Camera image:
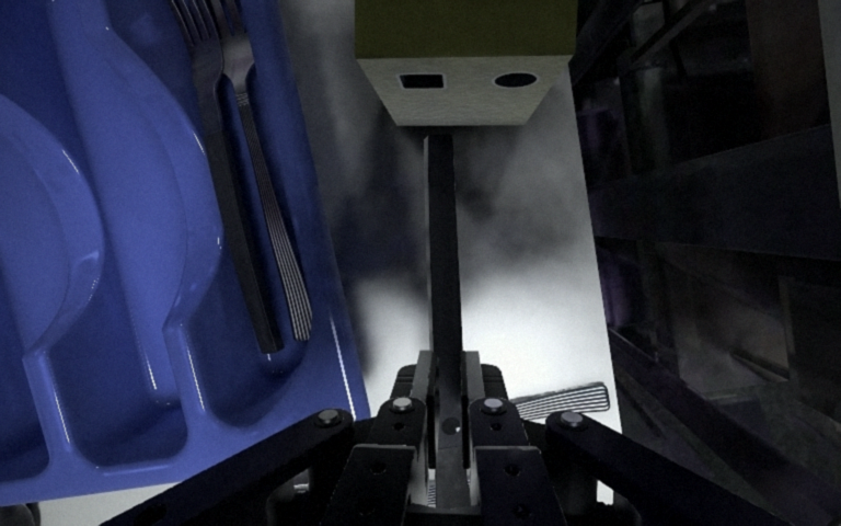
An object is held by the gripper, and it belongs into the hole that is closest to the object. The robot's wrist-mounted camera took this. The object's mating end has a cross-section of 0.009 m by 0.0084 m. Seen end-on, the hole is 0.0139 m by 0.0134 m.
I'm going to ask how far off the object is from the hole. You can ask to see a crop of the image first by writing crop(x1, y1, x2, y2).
crop(350, 60, 510, 220)
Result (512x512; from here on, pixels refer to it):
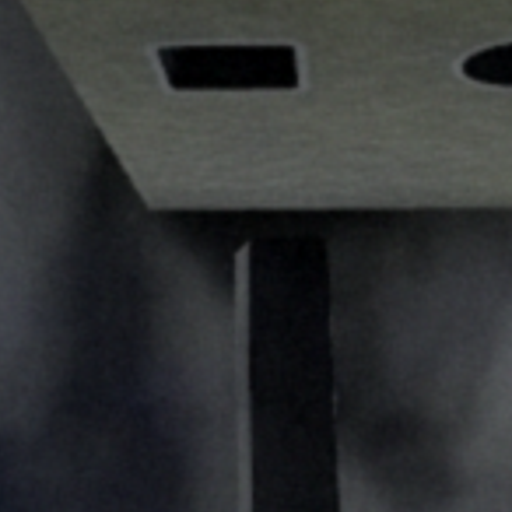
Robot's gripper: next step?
Swing the object's tail end 4° left and 2° toward the camera, pivoting on its leading end. Twist it 15° counterclockwise, as seen from its tail end. Shift the object 0.57 cm left. Then slide it straight in.
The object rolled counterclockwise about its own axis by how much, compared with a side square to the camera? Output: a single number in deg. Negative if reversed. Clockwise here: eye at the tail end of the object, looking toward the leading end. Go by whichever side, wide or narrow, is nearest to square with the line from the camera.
-13
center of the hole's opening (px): [230, 68]
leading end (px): [280, 243]
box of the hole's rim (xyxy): [154, 43, 299, 90]
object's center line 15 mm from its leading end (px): [286, 388]
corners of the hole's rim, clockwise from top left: [154, 45], [294, 43], [299, 89], [172, 90]
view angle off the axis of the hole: 71°
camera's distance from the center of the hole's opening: 14.4 cm
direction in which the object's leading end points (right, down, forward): [-0.05, -0.99, -0.14]
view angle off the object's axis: 81°
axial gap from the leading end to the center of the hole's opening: 1.77 cm
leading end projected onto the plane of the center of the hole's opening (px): [284, 68]
